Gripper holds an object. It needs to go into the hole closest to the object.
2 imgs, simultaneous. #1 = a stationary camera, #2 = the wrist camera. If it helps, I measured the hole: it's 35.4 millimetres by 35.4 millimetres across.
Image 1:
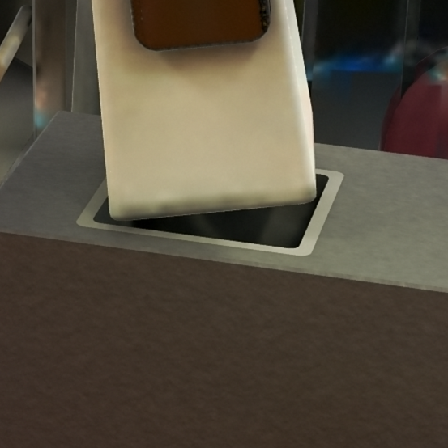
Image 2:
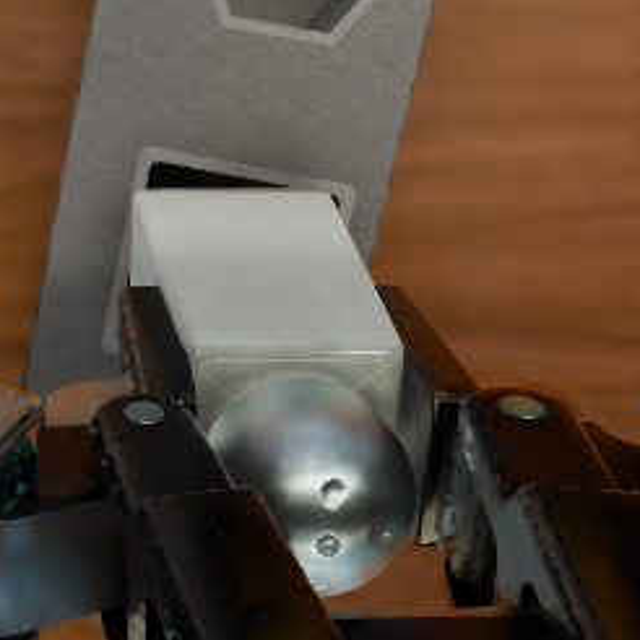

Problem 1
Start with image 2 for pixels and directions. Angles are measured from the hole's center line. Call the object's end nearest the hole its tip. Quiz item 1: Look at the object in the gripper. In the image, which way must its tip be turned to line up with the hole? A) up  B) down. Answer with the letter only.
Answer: B
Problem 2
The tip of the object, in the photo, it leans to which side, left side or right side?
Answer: left
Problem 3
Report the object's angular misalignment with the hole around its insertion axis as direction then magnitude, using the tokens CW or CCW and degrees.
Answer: CCW 10
